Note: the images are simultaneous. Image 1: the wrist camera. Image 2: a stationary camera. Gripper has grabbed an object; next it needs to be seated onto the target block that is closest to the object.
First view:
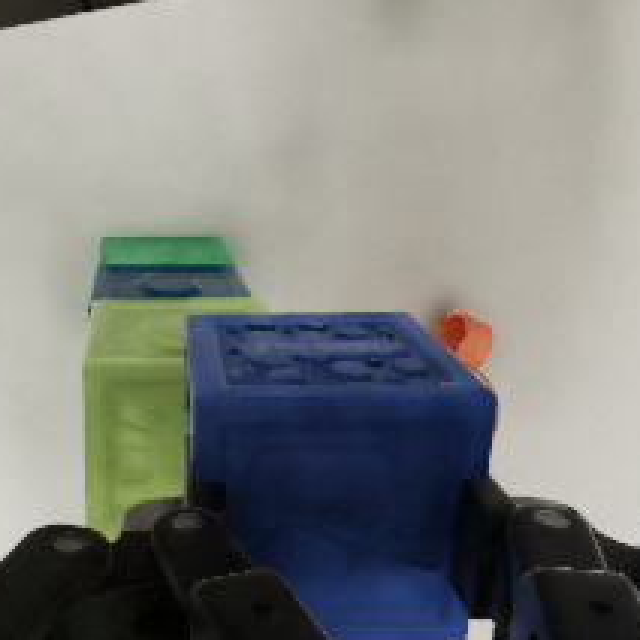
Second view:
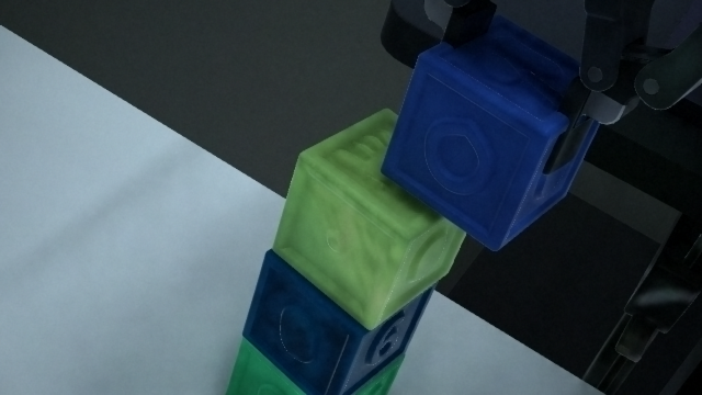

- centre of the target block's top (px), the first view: [187, 456]
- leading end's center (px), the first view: [292, 413]
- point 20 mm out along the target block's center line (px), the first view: [193, 497]
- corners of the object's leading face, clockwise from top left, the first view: [184, 312], [410, 309], [391, 506], [186, 508]
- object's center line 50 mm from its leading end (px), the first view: [333, 520]
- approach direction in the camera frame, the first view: [-0.03, -0.36, 0.93]
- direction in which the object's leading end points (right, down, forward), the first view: [0.02, -0.33, 0.94]
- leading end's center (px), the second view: [473, 185]
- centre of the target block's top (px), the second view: [397, 166]
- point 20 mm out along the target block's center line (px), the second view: [412, 126]
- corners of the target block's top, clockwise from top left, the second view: [299, 151], [386, 104], [491, 180], [409, 237]
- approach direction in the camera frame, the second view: [-0.25, 0.72, 0.65]
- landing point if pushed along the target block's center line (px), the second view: [470, 192]
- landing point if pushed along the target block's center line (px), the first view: [290, 408]
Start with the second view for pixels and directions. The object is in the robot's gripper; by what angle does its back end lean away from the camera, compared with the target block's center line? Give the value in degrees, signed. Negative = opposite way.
2
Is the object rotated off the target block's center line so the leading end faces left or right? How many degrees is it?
right, 2°
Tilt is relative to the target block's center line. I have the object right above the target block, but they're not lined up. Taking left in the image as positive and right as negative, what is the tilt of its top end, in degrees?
2°
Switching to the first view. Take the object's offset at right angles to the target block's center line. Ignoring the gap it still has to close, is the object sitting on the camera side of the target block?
Yes
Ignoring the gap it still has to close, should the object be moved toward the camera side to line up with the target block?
No
